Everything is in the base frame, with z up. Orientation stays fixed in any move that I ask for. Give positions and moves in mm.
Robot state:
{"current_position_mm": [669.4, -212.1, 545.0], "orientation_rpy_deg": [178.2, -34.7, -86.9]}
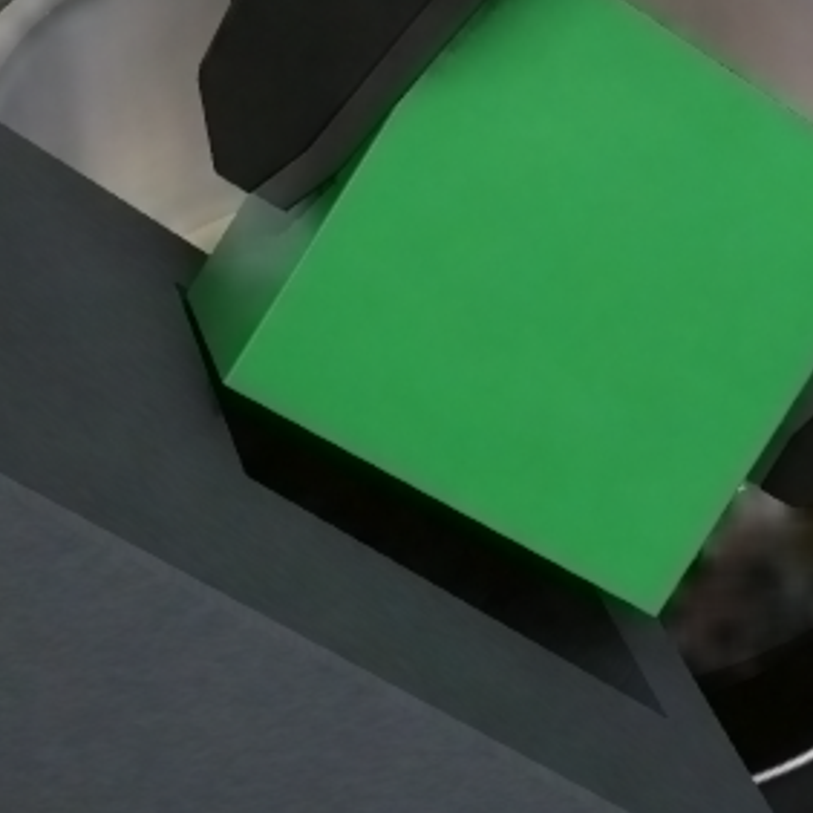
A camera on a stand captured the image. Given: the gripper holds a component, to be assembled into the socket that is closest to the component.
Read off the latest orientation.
[178.2, -34.7, -86.9]

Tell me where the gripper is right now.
[669.4, -212.1, 545.0]
